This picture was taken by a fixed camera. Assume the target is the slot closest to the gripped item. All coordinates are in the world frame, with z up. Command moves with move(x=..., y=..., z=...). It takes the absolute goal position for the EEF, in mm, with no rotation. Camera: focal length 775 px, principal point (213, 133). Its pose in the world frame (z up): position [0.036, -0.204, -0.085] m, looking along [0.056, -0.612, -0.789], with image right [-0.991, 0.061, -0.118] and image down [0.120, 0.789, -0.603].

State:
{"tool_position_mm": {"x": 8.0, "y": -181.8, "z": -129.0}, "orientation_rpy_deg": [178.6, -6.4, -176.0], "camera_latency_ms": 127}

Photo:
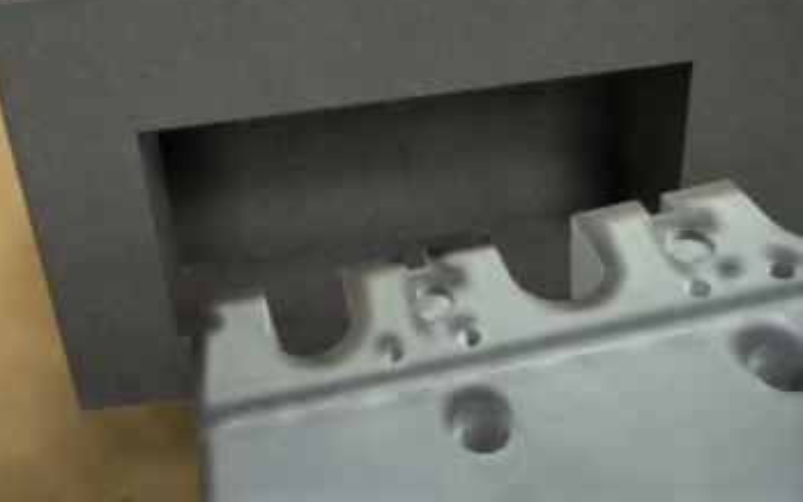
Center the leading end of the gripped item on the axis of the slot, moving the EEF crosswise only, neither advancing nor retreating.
move(x=15.6, y=-182.5, z=-127.7)
